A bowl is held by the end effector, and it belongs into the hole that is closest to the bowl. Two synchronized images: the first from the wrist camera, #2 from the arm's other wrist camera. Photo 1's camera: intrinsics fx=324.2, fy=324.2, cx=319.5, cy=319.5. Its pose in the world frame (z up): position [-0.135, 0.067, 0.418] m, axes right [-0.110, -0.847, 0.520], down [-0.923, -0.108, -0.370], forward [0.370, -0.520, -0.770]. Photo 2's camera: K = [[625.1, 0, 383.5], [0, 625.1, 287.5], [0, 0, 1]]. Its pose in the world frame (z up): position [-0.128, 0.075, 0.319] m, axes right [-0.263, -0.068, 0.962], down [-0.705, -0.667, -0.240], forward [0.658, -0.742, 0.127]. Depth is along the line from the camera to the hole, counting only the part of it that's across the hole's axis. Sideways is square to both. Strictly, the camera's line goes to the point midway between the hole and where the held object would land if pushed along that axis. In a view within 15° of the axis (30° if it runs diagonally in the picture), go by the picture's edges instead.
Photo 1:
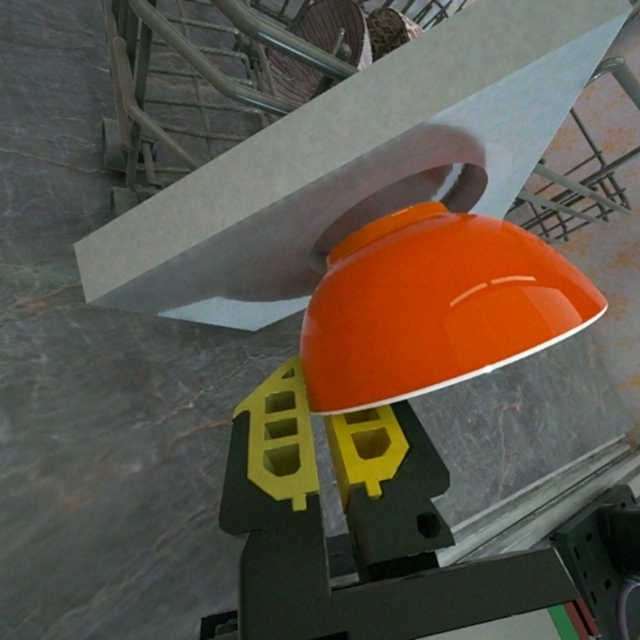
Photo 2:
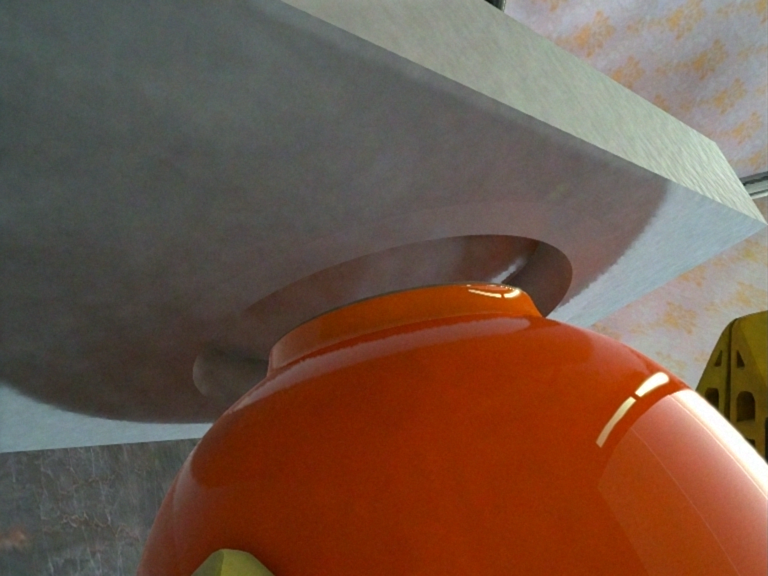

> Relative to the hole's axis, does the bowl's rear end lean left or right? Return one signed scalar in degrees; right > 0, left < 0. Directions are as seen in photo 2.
-5
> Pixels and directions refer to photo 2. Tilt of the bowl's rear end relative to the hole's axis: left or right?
left
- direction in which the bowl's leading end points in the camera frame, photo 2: [-0.20, -0.92, 0.35]
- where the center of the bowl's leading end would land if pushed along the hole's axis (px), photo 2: (396, 319)
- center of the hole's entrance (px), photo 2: (389, 341)
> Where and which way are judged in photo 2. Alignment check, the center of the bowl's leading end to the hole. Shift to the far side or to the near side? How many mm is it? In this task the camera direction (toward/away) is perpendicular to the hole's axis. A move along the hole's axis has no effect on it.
far side, 11.5 mm
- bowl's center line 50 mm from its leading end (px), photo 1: (428, 341)
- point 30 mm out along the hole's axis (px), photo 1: (420, 289)
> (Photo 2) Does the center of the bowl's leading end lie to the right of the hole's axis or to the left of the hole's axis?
right
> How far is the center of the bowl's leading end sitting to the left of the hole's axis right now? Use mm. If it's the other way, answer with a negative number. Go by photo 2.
-2.9
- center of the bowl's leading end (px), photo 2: (401, 332)
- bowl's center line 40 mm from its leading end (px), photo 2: (445, 538)
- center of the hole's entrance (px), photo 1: (394, 231)
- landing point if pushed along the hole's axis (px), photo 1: (379, 229)
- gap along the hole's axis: 3.0 mm
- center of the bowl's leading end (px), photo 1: (382, 235)
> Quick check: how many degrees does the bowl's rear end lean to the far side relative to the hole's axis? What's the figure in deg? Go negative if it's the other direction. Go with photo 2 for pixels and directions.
4
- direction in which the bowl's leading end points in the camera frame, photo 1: [-0.37, -0.92, 0.09]
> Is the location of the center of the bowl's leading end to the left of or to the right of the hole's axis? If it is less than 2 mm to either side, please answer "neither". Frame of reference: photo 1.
left
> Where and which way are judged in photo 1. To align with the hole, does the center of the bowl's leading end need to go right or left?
right
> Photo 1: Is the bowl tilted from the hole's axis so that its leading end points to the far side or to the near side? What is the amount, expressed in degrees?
near side, 7°
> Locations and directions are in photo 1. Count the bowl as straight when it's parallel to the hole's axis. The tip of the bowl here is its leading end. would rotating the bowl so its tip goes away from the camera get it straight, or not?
yes
